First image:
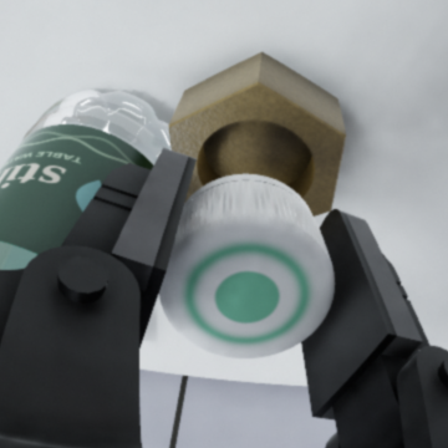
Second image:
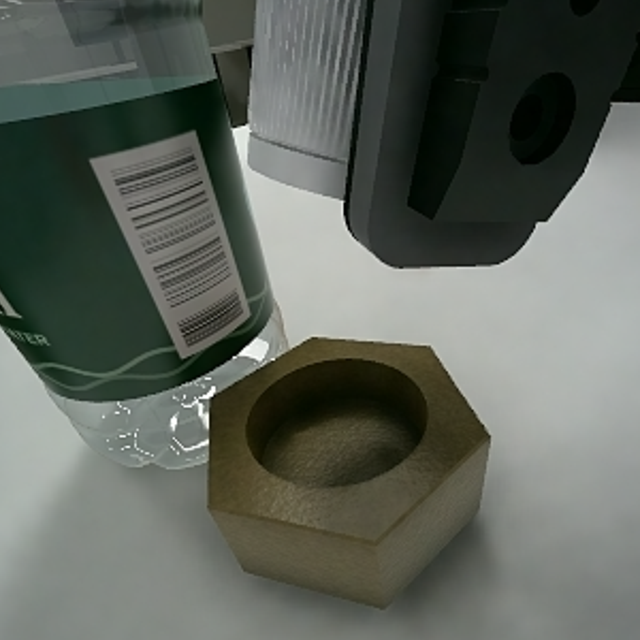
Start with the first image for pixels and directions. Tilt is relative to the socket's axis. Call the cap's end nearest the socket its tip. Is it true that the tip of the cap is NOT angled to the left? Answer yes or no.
no

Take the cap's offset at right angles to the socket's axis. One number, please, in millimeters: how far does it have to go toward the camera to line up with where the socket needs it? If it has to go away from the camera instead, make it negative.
-10.3 mm

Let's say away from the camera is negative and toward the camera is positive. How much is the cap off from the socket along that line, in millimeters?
+10.3 mm

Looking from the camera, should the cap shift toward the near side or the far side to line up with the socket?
Far side

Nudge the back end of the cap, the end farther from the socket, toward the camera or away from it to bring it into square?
Away from it

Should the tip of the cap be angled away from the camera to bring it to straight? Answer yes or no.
no

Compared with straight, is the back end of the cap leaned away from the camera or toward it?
Toward the camera
